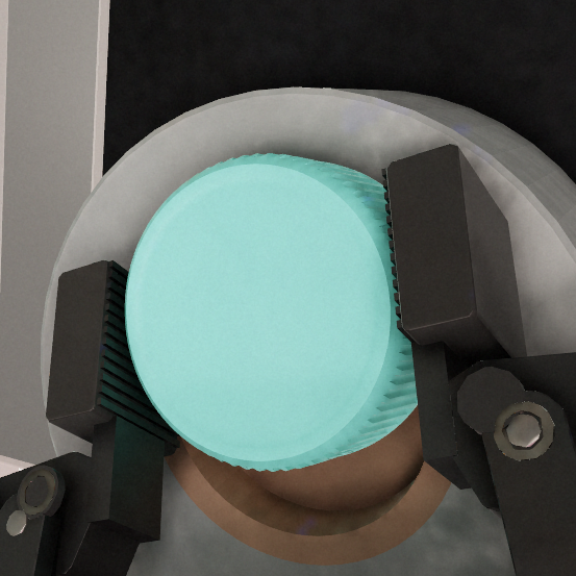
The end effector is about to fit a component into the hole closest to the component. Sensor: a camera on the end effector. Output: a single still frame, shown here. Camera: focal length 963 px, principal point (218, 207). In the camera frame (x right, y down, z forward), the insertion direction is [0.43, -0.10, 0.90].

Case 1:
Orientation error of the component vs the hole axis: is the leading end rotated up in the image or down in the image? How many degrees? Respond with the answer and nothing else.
Down, 9.7 degrees
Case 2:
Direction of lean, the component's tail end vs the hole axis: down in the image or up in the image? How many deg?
Up, 9.7 degrees
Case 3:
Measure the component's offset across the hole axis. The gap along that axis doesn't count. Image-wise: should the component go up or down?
Down
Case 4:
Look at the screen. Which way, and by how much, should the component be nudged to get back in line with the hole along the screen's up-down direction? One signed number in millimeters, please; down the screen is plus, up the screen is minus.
+13.2 mm
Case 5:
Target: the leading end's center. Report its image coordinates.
(302, 307)
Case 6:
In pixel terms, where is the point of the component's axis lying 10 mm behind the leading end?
(264, 309)
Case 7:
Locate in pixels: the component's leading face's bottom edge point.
(290, 455)
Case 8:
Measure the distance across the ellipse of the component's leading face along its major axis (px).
296 px
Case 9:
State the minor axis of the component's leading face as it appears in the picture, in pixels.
270 px
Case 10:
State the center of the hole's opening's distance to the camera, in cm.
12.3 cm
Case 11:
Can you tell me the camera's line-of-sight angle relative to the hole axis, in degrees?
27.3 degrees
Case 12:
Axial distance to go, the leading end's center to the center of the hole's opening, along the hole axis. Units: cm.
0.59 cm
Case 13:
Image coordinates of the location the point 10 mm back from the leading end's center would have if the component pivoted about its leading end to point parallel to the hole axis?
(269, 326)
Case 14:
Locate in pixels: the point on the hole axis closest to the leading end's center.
(274, 413)
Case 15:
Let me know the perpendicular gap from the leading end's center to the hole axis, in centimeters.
1.36 cm
